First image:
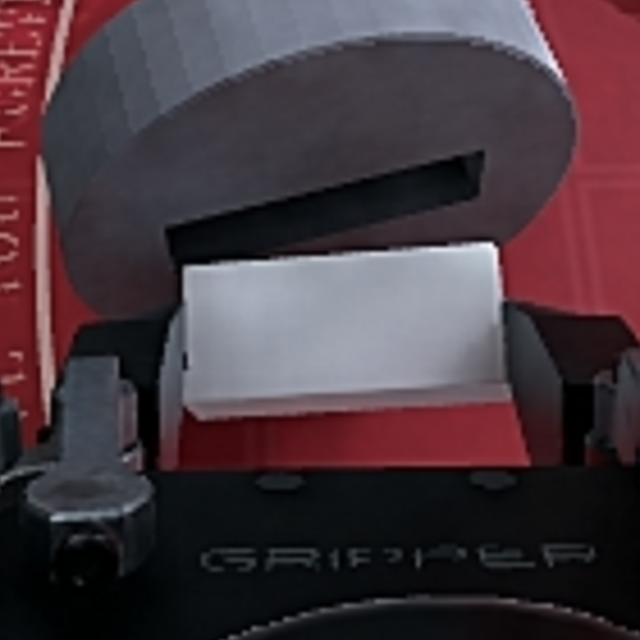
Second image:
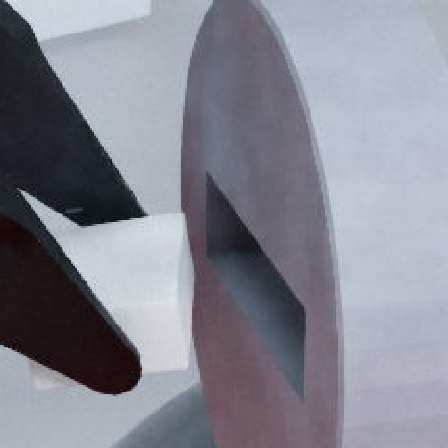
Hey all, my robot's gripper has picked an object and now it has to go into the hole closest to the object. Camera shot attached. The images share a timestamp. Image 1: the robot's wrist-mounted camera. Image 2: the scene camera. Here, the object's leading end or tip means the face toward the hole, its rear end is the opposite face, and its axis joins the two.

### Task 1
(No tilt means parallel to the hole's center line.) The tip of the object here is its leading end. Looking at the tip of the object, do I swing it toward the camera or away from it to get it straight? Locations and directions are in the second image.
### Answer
Away
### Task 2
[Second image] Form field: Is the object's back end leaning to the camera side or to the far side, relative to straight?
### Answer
The back end leans 17° to the far side.
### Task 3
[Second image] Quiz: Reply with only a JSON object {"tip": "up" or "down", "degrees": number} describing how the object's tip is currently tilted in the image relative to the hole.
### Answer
{"tip": "up", "degrees": 3}
